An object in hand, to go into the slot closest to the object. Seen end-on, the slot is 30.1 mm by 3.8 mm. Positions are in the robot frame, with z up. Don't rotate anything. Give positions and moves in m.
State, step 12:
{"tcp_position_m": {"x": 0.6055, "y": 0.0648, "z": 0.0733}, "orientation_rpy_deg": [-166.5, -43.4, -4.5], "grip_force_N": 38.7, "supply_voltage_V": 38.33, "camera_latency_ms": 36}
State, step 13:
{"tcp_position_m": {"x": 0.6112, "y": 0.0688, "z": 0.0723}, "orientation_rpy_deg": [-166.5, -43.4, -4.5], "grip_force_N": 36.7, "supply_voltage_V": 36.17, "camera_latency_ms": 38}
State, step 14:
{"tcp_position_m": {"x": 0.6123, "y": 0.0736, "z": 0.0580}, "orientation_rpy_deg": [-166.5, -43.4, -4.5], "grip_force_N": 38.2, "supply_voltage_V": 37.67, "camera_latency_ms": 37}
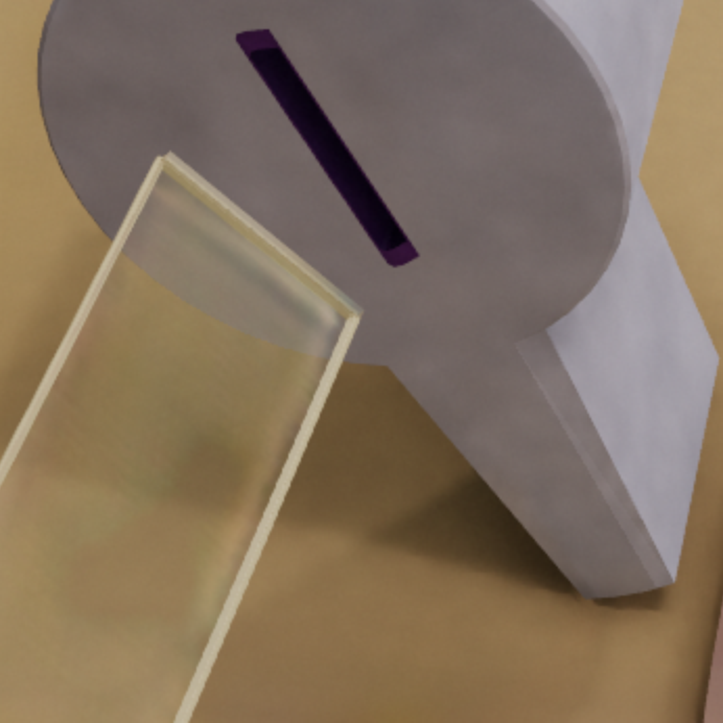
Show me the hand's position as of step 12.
{"x": 0.6055, "y": 0.0648, "z": 0.0733}
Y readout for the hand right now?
0.0736 m
